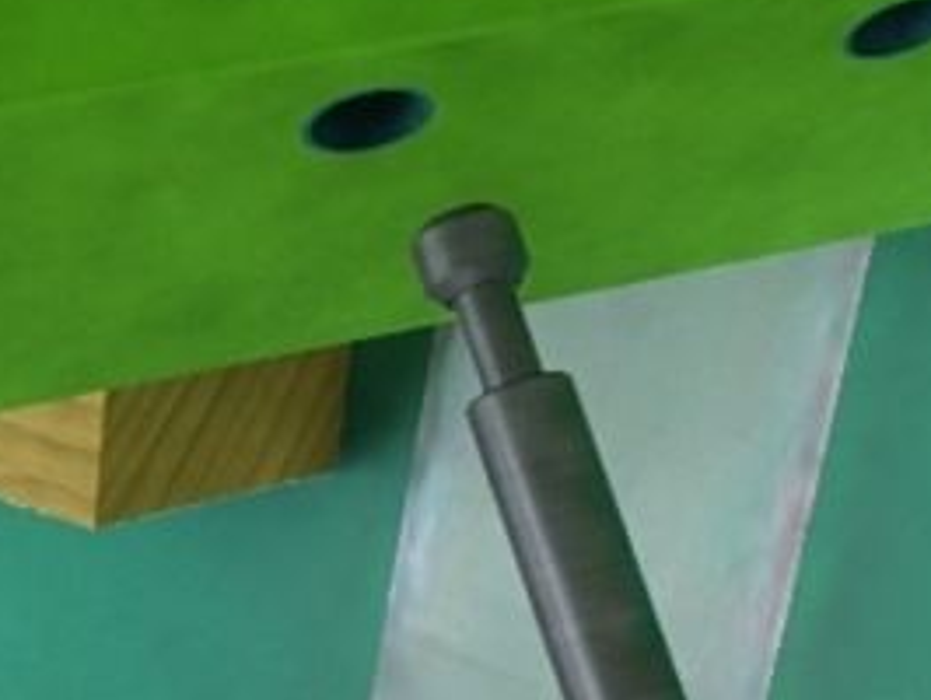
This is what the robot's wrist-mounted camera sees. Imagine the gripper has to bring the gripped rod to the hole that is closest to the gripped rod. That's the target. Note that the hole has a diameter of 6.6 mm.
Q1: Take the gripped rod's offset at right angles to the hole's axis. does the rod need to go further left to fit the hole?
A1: yes
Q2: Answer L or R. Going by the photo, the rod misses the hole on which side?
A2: R
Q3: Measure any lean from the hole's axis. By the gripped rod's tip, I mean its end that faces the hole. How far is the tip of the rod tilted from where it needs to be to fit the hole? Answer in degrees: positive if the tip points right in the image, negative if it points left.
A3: -4°
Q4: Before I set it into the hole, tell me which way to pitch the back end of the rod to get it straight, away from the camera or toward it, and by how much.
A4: Toward the camera by 5°
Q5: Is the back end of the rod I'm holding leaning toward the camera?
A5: No.
